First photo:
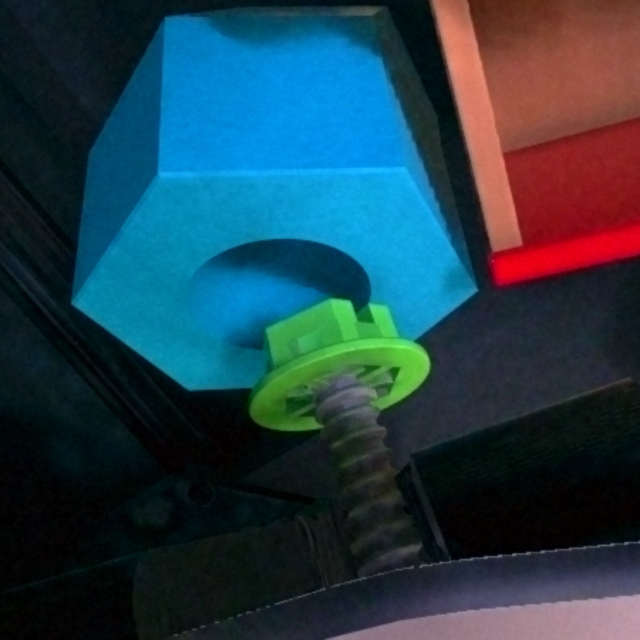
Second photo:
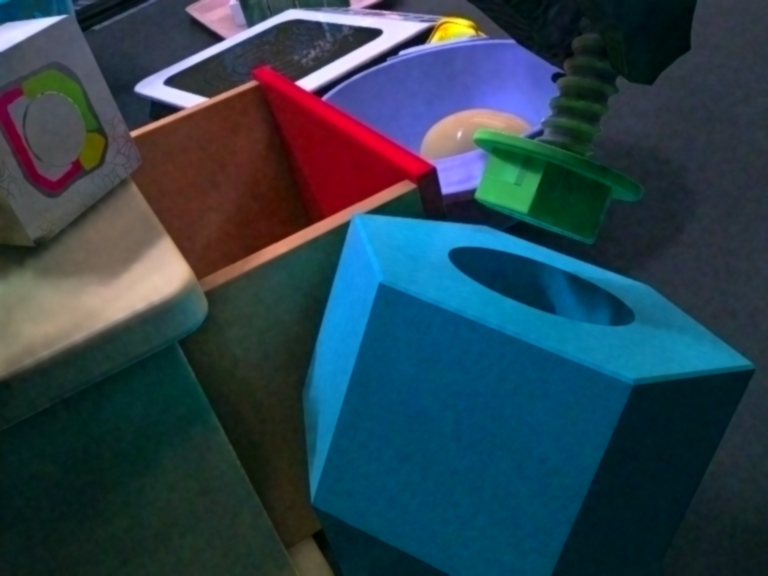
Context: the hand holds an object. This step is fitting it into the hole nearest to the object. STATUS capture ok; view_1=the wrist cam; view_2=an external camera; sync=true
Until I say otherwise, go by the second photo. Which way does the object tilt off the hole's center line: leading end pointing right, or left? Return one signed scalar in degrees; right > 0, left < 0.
-1
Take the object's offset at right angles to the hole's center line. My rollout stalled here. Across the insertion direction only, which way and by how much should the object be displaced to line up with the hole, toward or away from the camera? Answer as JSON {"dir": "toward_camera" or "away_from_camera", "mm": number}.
{"dir": "toward_camera", "mm": 6.4}
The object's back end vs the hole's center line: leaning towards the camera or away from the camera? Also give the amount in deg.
Away, 12°
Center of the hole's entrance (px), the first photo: (278, 299)
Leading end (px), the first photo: (322, 332)
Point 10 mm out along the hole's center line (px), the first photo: (281, 341)
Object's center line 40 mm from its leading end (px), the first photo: (384, 539)
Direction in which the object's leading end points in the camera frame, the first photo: [-0.24, -0.84, 0.48]
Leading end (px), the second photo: (534, 222)
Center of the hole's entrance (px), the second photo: (540, 282)
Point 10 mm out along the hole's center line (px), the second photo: (558, 234)
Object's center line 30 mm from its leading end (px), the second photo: (591, 76)
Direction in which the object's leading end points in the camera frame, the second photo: [-0.35, 0.93, 0.11]
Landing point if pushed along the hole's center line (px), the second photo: (517, 267)
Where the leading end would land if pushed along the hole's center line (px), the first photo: (318, 292)
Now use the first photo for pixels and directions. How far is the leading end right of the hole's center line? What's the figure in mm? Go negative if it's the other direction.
8.1
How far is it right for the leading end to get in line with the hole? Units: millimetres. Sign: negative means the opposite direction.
-8.1
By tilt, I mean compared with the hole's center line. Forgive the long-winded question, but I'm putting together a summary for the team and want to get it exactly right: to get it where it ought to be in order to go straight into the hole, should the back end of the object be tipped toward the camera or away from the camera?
Toward
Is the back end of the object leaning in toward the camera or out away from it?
away
